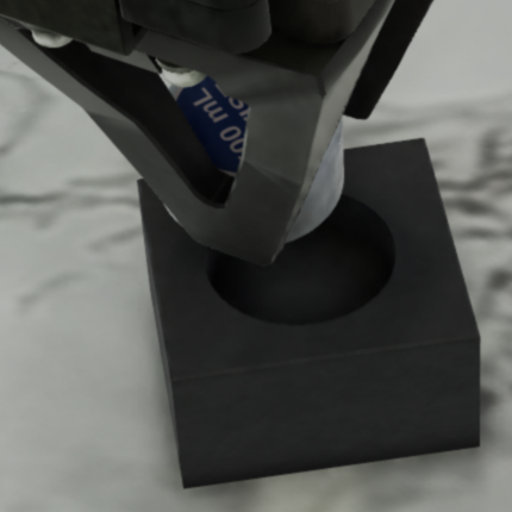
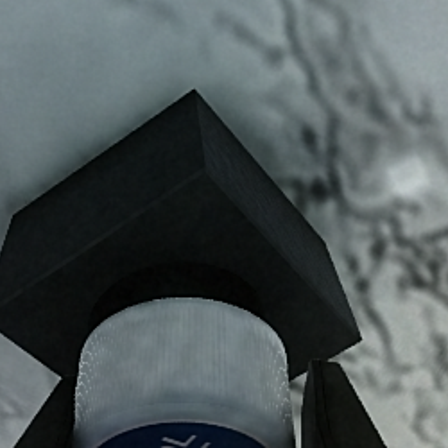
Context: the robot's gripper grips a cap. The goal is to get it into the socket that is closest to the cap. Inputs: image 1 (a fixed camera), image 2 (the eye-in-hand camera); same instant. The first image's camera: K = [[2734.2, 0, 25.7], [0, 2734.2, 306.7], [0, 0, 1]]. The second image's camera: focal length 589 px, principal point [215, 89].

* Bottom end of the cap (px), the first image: [250, 177]
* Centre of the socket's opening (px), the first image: [299, 254]
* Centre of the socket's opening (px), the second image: [178, 331]
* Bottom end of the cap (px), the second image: [184, 365]
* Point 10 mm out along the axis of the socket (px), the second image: [180, 380]
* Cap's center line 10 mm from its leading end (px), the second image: [182, 433]
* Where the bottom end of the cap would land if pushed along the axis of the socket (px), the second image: [180, 294]
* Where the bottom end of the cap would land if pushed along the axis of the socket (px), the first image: [255, 237]
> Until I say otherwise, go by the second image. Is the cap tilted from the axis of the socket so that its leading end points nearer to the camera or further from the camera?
Nearer
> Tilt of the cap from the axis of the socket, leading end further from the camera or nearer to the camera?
Nearer
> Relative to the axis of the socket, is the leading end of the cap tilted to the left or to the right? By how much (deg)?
4 degrees right
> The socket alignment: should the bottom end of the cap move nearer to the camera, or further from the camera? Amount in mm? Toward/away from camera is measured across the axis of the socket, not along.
8.6 mm further
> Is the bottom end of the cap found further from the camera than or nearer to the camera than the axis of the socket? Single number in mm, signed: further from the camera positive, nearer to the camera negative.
-8.6
